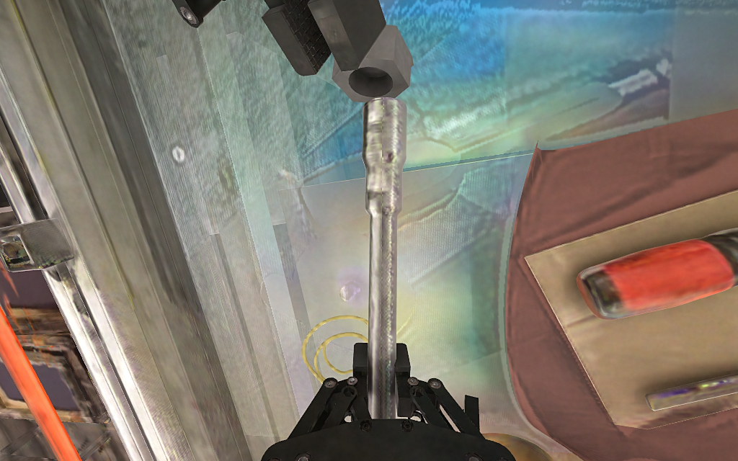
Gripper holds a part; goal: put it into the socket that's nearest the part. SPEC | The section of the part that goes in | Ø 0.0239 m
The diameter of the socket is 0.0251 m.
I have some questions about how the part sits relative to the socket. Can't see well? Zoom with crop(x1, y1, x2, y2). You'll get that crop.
crop(290, 0, 570, 280)
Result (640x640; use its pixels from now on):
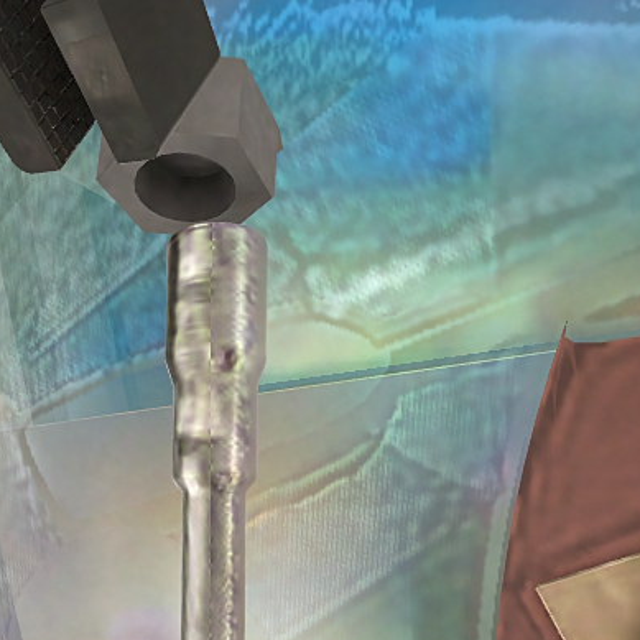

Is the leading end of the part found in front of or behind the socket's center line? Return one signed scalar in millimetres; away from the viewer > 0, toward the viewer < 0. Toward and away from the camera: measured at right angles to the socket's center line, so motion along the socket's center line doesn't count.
-2.3

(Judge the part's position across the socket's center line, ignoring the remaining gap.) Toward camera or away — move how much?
2.3 mm away from the camera.

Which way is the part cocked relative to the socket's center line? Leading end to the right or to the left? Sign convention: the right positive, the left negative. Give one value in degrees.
-4

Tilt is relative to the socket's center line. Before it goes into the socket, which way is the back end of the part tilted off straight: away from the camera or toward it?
The back end is tilted 8° away from the camera.

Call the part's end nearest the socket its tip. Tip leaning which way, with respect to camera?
Toward the camera.

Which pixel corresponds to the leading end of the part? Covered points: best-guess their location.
[216, 244]

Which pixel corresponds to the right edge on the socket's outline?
[236, 194]

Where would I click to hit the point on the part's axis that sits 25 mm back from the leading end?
[215, 347]

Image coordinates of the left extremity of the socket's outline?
[133, 185]

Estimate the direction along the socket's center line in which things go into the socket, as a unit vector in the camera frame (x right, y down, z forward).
[0.09, -0.98, 0.19]

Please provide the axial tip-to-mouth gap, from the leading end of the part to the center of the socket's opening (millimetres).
15.6

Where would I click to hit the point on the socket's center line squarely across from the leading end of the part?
[179, 247]

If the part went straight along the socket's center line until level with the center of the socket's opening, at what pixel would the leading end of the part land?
[221, 187]
